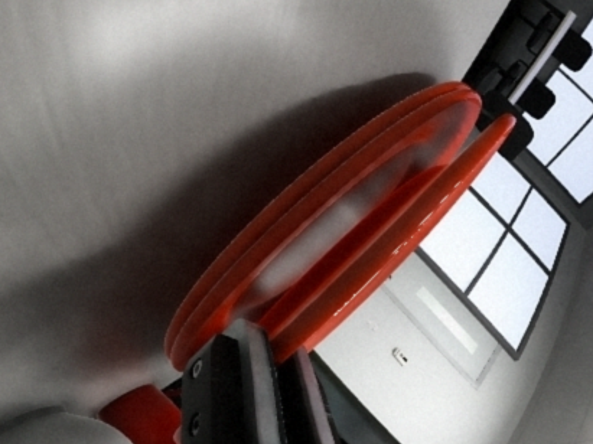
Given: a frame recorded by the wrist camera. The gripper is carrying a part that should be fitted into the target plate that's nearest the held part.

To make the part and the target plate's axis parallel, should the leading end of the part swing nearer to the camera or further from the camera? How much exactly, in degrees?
nearer, 2 degrees

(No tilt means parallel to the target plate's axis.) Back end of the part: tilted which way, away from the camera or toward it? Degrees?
Toward the camera, 2°

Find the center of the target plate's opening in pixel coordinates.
[345, 252]

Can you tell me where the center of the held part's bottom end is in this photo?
[339, 274]

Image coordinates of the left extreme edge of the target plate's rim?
[213, 363]

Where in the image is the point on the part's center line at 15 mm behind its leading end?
[356, 291]

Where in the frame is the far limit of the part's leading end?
[349, 280]

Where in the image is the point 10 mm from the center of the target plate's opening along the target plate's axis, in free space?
[355, 263]

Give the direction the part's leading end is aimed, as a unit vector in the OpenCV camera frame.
[-0.67, -0.65, 0.34]

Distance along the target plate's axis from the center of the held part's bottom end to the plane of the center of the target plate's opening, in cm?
1.01 cm

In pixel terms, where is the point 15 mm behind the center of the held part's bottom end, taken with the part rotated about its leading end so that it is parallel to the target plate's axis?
[355, 292]

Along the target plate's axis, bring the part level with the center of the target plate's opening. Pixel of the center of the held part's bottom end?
[328, 262]
